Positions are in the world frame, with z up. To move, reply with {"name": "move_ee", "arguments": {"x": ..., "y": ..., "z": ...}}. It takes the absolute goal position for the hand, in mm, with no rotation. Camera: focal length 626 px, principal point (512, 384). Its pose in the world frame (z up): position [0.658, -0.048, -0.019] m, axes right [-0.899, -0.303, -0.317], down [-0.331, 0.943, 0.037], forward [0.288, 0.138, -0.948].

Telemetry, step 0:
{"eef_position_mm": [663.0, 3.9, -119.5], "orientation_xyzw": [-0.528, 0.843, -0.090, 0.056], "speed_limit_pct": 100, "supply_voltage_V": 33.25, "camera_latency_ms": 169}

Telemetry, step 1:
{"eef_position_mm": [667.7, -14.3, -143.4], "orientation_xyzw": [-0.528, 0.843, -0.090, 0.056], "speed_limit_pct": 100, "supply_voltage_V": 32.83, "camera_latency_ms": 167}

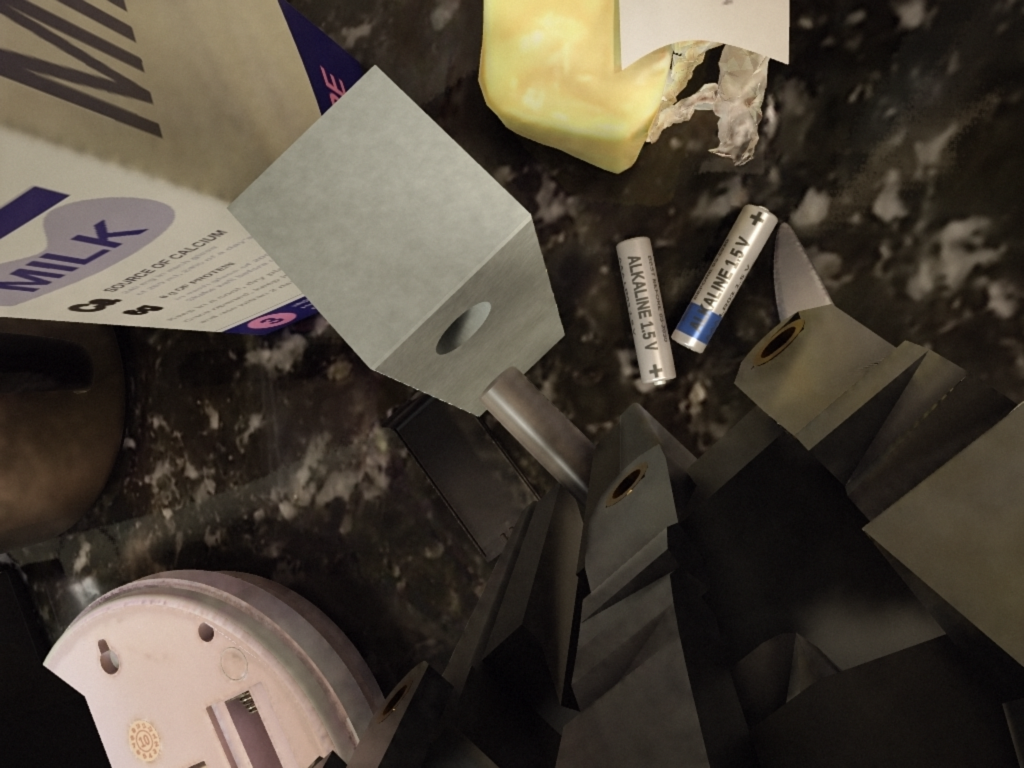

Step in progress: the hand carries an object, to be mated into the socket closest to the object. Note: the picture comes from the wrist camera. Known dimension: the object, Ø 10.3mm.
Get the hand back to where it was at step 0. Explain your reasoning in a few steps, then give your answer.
Now at [667.7, -14.3, -143.4]
Move by [-4.7, 18.2, 23.9]
x: 667.7 - 4.7 = 663.0
y: -14.3 + 18.2 = 3.9
z: -143.4 + 23.9 = -119.5
=> {"name": "move_ee", "arguments": {"x": 663.0, "y": 3.9, "z": -119.5}}

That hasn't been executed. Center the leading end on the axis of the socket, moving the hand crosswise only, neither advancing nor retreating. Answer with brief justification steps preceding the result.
Now at [667.7, -14.3, -143.4]
Move by [-1.5, -3.1, 2.0]
x: 667.7 - 1.5 = 666.2
y: -14.3 - 3.1 = -17.4
z: -143.4 + 2.0 = -141.4
=> {"name": "move_ee", "arguments": {"x": 666.2, "y": -17.4, "z": -141.4}}
